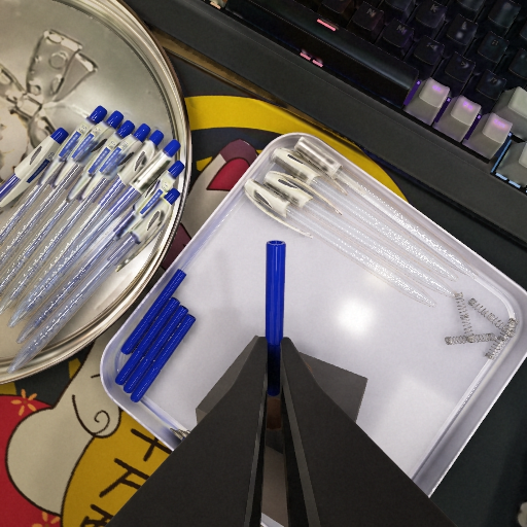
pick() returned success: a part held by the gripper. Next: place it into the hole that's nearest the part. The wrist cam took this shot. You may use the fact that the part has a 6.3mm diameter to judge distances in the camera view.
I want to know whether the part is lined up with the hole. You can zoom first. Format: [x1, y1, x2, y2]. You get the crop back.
[210, 310, 350, 450]
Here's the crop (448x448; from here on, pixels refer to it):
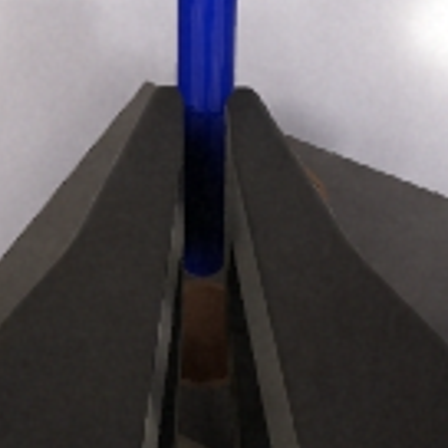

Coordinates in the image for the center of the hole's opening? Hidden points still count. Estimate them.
[200, 331]

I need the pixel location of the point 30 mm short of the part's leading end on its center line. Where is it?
[206, 27]

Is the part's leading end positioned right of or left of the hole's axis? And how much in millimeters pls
0 mm

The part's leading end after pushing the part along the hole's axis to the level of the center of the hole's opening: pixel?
[199, 311]

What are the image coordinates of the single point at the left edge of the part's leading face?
[176, 262]

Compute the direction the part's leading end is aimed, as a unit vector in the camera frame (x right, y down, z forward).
[-0.01, 0.95, 0.32]

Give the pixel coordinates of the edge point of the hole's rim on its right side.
[253, 336]

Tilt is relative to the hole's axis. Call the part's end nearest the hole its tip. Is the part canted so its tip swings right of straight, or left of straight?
Right

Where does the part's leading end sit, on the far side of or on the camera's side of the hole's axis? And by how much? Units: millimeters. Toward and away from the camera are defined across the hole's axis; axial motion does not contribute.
far side, 3 mm

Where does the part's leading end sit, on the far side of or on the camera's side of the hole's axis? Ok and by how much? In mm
far side, 3 mm

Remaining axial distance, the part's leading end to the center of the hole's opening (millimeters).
8 mm

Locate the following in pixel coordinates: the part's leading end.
[202, 263]

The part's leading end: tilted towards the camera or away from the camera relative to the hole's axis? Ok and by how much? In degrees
towards, 10 deg

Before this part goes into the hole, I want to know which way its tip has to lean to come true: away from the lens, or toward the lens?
Away from the lens
